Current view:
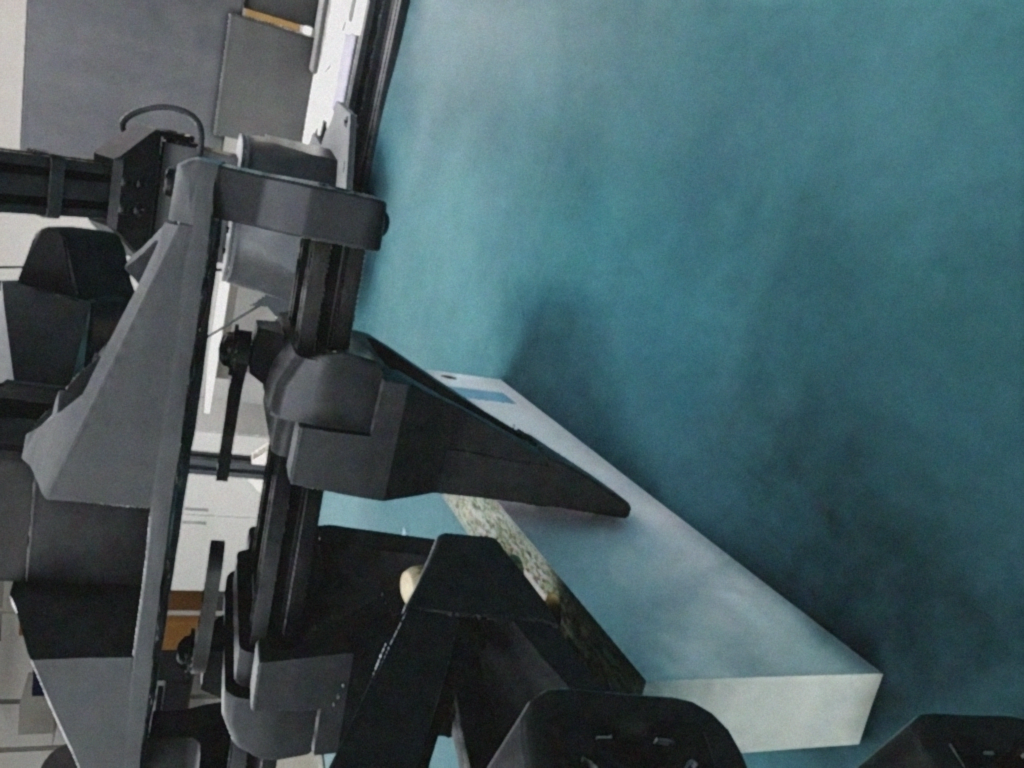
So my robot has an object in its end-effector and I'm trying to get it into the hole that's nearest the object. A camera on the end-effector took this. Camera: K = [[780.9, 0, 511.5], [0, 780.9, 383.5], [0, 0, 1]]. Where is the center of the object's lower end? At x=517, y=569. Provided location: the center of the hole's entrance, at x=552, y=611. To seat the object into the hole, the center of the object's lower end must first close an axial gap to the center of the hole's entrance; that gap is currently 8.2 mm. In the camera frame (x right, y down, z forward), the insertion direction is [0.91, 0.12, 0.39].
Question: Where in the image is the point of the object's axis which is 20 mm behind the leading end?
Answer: x=428, y=584

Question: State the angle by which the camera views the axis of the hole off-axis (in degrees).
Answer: 63.1 deg

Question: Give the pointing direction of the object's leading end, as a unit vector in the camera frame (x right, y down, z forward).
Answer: [0.86, -0.02, 0.51]

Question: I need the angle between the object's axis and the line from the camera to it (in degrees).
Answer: 59.9 deg

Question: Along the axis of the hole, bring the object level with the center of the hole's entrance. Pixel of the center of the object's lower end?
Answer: x=553, y=571

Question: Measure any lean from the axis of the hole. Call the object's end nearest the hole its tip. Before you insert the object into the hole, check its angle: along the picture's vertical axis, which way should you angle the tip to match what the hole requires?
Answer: Down

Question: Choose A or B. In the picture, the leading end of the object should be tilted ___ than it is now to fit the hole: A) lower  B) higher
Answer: A

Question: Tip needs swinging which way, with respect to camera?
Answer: Toward the camera.
